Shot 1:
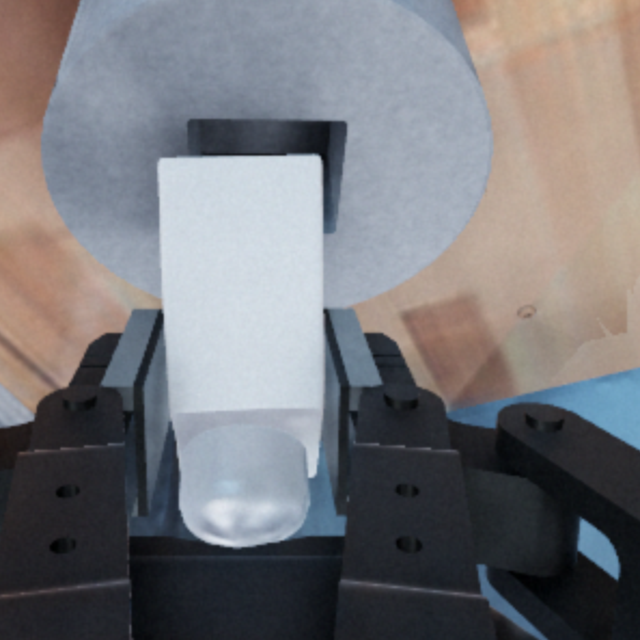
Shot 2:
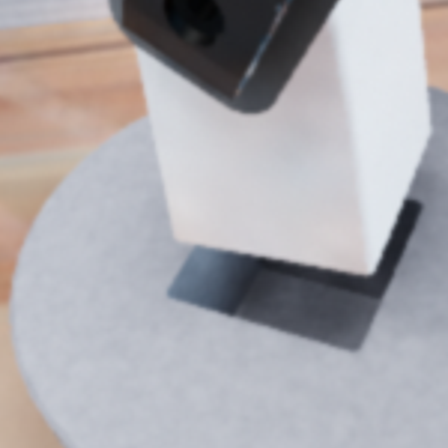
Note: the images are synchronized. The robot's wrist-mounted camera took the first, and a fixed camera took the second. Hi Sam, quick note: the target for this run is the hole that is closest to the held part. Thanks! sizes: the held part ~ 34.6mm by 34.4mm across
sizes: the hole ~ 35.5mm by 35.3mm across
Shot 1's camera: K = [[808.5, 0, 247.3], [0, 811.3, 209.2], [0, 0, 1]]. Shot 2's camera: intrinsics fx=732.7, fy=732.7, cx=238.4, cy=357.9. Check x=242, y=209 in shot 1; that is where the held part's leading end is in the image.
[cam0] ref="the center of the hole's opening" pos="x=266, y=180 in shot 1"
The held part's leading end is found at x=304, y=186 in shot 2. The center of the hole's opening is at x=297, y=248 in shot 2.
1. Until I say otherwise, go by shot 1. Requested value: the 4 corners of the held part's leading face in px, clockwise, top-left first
x=157, y=155, x=321, y=151, x=316, y=256, x=173, y=259
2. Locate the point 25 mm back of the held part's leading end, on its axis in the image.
x=242, y=300
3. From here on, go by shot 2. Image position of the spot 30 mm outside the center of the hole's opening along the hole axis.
x=286, y=104
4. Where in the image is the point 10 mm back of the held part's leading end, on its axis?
x=297, y=138
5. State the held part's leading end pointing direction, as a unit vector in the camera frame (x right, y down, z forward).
[0.18, 0.57, 0.80]
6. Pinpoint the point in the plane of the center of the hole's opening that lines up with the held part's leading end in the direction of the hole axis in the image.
x=306, y=227
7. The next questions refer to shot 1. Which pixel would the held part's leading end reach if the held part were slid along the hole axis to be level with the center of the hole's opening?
x=243, y=180
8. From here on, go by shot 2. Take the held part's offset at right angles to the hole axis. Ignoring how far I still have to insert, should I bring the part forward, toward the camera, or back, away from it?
I should bring it forward.
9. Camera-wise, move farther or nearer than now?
Nearer
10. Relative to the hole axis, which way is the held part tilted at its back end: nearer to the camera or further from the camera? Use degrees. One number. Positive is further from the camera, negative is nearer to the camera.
1.1
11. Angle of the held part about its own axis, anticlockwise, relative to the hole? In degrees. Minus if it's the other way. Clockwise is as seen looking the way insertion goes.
1.9
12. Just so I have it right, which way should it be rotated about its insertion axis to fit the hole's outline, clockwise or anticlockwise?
Clockwise
